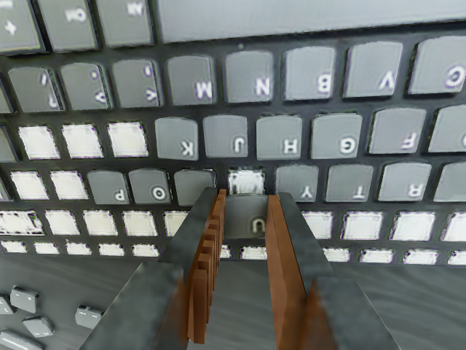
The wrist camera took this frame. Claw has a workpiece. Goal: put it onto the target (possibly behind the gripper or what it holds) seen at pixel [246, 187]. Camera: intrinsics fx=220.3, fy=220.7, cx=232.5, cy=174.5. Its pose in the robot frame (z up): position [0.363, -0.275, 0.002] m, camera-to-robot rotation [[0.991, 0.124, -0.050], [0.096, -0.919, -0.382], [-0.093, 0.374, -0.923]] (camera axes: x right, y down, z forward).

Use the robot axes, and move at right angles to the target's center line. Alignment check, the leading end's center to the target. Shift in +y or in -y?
+y
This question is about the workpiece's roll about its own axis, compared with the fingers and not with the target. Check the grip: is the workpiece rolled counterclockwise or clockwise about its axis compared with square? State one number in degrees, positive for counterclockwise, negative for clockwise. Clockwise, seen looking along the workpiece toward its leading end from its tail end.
7
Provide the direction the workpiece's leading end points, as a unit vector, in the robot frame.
[-0.02, -0.10, -0.99]
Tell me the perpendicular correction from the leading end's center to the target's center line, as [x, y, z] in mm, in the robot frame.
[-0.5, 2.8, 0.0]
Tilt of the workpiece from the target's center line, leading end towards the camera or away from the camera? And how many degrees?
6° away
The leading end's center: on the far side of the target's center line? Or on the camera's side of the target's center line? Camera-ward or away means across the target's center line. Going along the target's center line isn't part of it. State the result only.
far side
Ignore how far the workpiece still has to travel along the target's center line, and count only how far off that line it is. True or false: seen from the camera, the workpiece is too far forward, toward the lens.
False
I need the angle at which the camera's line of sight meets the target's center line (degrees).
25
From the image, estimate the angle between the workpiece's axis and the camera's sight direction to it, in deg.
27
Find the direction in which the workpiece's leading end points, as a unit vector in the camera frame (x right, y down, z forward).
[0.07, -0.28, 0.96]
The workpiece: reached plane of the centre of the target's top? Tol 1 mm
no
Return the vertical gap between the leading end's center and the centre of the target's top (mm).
15
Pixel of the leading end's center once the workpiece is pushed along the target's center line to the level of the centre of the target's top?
[247, 194]
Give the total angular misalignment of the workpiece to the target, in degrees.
6
